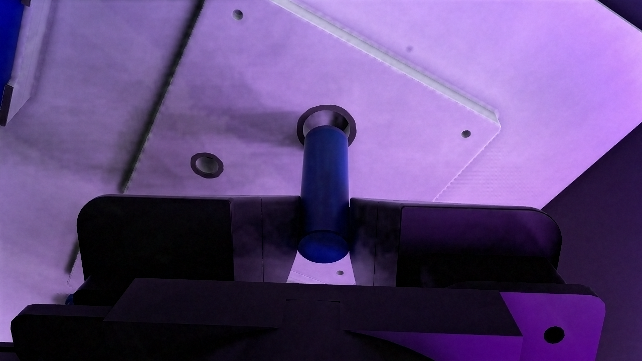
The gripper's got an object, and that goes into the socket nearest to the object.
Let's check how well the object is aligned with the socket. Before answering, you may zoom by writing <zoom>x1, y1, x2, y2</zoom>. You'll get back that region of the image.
<zoom>210, 60, 410, 260</zoom>
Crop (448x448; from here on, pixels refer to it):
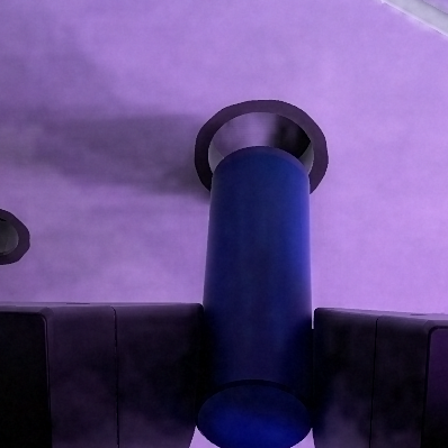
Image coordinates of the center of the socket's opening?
(260, 156)
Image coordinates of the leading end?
(260, 182)
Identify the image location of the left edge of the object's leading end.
(211, 181)
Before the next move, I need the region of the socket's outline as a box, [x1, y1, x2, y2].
[208, 112, 313, 199]
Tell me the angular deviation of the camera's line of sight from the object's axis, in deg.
40
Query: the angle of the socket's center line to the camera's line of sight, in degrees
35
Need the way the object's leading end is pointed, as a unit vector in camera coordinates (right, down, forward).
[0.02, -0.70, 0.72]
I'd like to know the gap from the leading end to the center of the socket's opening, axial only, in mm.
3.2
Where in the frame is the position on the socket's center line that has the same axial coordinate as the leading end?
(260, 168)
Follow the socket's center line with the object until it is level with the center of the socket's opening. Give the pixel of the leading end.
(260, 170)
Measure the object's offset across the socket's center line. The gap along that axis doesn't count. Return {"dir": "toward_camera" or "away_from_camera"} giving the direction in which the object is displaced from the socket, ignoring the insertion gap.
{"dir": "away_from_camera"}
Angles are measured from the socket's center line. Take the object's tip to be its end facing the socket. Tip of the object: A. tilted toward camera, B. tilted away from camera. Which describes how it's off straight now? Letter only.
A
